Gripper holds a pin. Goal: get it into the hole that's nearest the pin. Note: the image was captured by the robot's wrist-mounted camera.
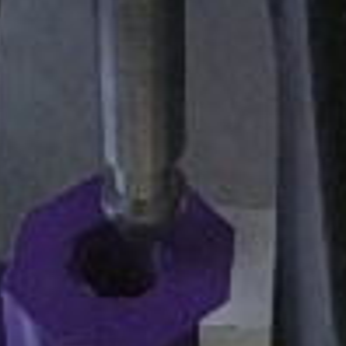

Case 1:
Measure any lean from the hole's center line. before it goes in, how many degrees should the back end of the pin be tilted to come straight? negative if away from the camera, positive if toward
-2.2°
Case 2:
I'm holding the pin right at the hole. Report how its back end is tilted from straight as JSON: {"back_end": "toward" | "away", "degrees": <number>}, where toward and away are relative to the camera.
{"back_end": "toward", "degrees": 2.2}
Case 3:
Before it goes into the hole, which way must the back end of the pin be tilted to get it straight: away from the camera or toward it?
The back end must be tilted 2.2° away from the camera.
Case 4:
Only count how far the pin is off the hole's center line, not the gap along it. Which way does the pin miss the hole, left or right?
right
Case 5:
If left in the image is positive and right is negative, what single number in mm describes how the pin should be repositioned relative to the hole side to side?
+2.2 mm
